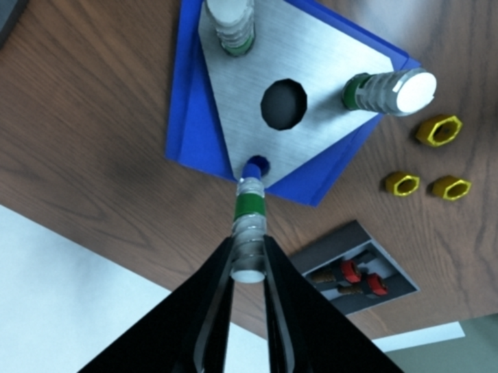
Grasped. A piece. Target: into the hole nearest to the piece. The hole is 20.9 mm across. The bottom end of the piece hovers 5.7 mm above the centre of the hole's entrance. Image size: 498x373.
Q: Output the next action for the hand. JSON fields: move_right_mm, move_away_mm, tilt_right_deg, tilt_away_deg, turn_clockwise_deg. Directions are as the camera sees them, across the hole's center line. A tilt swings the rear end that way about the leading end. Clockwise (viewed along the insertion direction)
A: {"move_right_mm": 5.8, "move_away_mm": 0.4, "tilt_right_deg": 1, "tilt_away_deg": -11, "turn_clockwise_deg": 0}

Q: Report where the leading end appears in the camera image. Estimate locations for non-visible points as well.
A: (251,169)

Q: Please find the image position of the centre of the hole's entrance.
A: (257,167)

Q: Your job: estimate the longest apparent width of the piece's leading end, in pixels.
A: 16

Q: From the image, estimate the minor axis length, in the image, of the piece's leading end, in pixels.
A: 13

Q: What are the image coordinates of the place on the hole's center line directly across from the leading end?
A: (257,170)

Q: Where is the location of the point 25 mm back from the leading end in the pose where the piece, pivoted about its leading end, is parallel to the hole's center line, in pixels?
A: (250,184)

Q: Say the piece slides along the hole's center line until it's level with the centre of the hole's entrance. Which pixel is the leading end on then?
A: (251,167)
